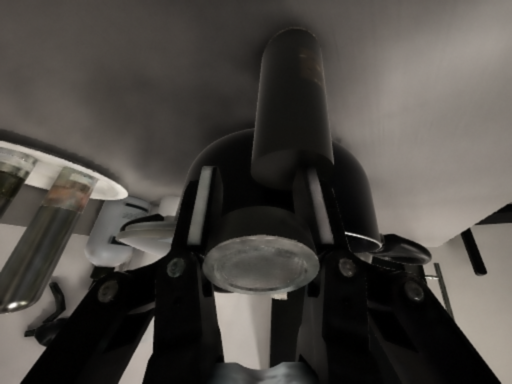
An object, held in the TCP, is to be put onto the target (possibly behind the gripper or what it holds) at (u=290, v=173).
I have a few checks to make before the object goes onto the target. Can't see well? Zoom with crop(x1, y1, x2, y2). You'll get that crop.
crop(170, 80, 400, 310)
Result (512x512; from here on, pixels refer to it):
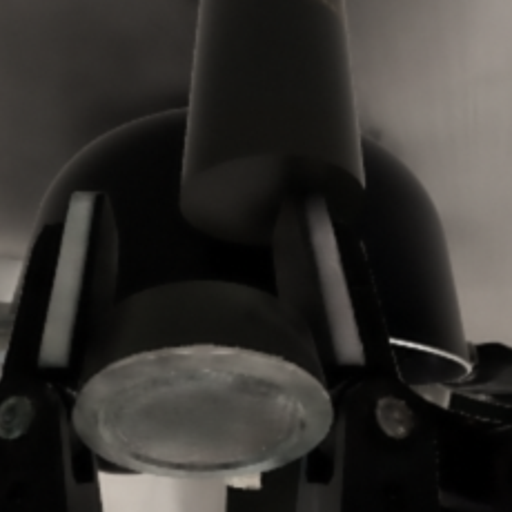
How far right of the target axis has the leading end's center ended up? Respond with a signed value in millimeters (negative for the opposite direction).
-12.4
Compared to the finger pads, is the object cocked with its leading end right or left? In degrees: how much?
1° right
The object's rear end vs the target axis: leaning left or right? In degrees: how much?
6° right
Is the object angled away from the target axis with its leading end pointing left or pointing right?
left
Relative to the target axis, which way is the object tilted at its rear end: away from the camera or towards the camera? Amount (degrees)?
27° towards
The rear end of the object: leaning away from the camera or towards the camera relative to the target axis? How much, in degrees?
27° towards
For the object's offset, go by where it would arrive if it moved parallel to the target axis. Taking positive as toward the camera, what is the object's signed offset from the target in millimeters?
+4.8 mm
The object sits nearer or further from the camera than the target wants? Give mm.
Nearer, 4.8 mm.
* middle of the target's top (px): [267, 209]
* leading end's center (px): [200, 359]
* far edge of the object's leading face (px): [208, 415]
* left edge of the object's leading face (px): [90, 362]
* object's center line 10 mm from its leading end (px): [200, 411]
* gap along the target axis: 34.7 mm
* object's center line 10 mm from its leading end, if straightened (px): [195, 418]
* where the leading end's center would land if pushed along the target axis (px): [212, 196]
